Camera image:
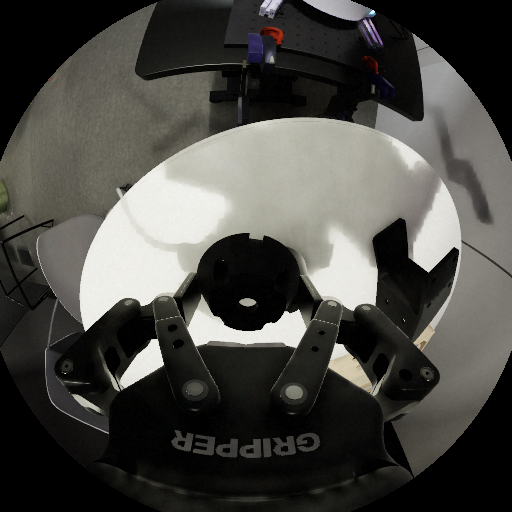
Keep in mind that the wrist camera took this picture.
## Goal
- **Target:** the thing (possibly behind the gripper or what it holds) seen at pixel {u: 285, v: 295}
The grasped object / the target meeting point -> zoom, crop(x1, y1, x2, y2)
crop(150, 130, 390, 370)
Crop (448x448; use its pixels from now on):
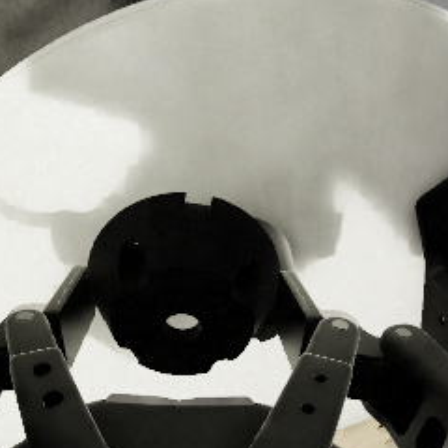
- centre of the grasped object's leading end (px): (183, 285)
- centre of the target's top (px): (252, 309)
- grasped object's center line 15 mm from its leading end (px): (182, 310)
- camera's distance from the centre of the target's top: 16.5 cm
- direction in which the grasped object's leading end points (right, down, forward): [-0.02, -0.45, 0.90]
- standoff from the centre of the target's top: 14.9 mm
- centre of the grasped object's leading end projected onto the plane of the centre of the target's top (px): (180, 264)

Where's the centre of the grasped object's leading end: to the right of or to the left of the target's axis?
left

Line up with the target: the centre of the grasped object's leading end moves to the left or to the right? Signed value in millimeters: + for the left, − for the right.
-25.1

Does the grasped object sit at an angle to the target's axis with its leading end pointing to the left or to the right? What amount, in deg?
5° right

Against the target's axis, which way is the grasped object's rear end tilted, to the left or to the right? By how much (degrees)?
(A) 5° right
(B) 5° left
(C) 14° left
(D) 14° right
B

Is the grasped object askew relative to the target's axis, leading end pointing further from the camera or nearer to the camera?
further

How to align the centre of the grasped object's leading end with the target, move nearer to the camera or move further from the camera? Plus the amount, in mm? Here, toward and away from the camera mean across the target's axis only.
34.5 mm further

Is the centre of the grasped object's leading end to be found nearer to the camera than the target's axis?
yes
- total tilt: 5°
